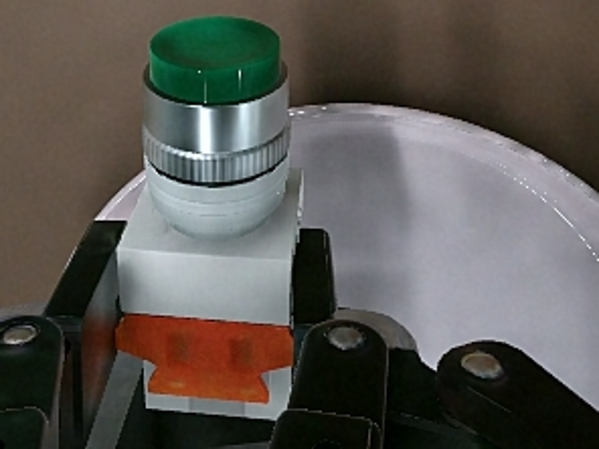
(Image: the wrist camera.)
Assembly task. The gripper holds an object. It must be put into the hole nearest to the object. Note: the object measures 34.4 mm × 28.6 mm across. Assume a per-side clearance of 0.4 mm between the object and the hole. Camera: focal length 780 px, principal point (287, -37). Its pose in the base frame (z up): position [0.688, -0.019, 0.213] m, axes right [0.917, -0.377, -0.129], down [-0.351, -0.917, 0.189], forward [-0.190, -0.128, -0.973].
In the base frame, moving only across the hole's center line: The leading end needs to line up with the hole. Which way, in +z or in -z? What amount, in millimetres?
-z, 12.4 mm
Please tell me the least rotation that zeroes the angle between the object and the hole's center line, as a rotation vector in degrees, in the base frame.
[-8, 2, 11]
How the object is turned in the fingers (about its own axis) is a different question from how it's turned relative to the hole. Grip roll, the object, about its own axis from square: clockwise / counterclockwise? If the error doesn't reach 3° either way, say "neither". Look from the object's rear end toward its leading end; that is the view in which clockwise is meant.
clockwise
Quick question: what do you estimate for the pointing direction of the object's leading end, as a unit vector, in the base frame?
[-0.41, -0.90, -0.14]
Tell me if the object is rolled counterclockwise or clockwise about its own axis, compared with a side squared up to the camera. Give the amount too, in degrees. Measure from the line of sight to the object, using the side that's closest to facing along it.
clockwise, 11°
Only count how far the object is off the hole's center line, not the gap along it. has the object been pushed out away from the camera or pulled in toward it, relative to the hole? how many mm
pulled in toward the camera, 14.7 mm
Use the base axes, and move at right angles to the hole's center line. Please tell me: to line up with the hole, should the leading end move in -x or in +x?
-x
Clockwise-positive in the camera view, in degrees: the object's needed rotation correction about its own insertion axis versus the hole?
-3°
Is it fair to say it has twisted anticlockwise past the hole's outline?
No
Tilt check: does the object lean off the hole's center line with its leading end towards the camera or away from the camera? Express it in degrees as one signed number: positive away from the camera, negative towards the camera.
11
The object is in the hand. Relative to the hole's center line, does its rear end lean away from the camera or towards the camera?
towards
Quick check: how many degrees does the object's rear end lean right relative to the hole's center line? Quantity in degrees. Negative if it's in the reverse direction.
7
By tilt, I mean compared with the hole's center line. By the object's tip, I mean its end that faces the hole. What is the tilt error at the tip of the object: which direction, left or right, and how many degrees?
Left, 7°
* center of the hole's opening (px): (203, 399)
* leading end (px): (221, 394)
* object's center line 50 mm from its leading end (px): (218, 194)
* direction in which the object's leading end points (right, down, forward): [-0.01, 0.94, 0.33]
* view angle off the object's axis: 42°
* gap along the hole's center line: 11.0 mm
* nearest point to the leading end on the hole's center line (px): (194, 357)
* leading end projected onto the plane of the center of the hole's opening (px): (230, 439)
